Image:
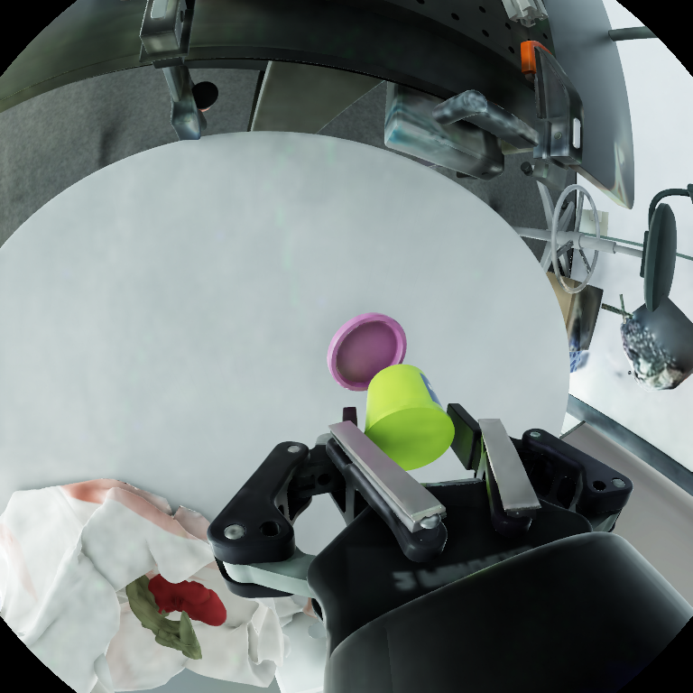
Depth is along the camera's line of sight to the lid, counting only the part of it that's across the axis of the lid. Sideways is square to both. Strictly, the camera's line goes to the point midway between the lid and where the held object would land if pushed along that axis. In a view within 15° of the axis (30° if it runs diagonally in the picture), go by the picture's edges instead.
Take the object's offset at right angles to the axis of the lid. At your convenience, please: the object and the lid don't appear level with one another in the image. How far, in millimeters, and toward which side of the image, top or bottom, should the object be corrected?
Toward the top, 3.5 mm
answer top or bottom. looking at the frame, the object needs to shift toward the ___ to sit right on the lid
top
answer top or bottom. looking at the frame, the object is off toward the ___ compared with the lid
bottom
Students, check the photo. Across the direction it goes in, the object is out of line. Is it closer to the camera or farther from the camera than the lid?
Farther
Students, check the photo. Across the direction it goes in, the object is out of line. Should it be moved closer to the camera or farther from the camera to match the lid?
Closer
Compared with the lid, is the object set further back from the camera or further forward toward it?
Further back
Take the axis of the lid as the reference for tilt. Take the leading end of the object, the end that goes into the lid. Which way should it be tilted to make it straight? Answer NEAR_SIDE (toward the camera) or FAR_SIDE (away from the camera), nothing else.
NEAR_SIDE
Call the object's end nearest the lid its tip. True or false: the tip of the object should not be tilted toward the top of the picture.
True
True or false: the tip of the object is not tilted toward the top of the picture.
False
